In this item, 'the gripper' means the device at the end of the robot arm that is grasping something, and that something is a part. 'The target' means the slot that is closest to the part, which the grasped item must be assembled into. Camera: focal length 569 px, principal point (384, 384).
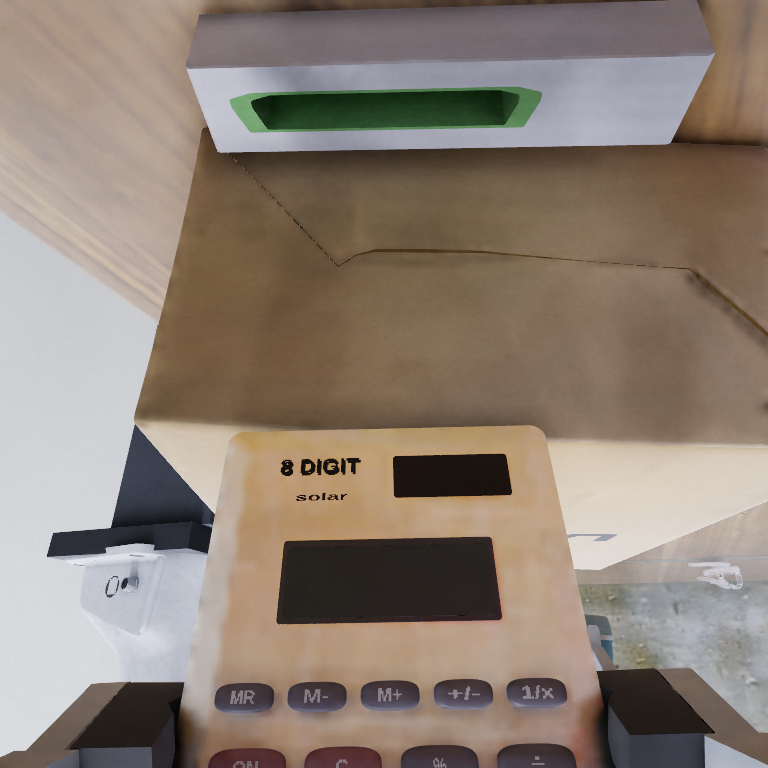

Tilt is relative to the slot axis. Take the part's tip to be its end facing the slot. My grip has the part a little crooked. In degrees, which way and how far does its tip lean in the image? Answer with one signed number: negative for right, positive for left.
2°
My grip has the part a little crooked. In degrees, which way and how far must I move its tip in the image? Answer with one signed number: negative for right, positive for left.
-2°
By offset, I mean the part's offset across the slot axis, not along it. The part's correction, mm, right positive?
-2 mm
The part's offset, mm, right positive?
2 mm
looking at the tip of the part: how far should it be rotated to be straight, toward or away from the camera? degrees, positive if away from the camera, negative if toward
-12°
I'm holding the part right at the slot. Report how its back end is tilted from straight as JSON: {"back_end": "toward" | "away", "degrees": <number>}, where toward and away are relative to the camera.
{"back_end": "toward", "degrees": 12}
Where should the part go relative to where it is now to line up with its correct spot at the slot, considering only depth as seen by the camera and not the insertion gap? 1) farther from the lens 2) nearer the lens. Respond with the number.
2
